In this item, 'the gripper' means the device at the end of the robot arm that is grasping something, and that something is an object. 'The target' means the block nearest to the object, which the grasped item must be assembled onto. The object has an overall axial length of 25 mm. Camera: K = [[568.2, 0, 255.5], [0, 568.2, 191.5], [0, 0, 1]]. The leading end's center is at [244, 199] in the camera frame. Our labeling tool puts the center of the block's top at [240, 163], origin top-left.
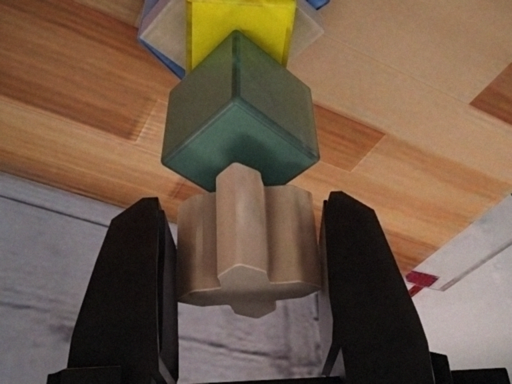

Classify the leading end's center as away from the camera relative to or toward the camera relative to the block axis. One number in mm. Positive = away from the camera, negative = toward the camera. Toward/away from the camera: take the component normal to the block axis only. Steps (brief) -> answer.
Leading end at [244, 199], block at [240, 163]
Gap along the axis ≈ 7.4 mm
Pushed straight on, it lands at [244, 177]
Its miss has a component of 14.1 px away from the camera
Scale that way ≈ 2.75 px/mm
Offset = 14.1 / 2.75 = 5.1 mm
Answer: 5.1

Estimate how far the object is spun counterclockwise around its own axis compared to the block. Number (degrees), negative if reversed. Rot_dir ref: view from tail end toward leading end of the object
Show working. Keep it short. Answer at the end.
Across its leading end, its midline runs from [203, 184] to [282, 212]
Matched to the block, that would run from [206, 182] to [279, 214]
So it's rolled about 6° counterclockwise
Answer: 6

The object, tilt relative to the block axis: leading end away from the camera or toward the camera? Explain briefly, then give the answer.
If it were straight, the object would be seen about 49° from end-on
It's seen about 60° from end-on
Its tail end leans 60 - 49 = 11° away from the camera, so its leading end points toward the camera
Answer: Toward

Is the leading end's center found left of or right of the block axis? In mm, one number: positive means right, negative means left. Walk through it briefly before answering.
Leading end at [244, 199], block at [240, 163]
Gap along the axis ≈ 7.4 mm
Pushed straight on, it lands at [244, 177]
Its miss has a component of 3.5 px right
Scale that way ≈ 3.94 px/mm
Offset = 3.5 / 3.94 = 0.9 mm
Answer: 0.9

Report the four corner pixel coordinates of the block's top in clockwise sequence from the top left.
[157, 166], [235, 98], [323, 161], [244, 216]

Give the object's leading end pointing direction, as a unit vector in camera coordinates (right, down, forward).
[-0.05, -0.86, 0.52]

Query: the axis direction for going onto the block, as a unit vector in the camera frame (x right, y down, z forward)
[-0.03, -0.74, 0.67]
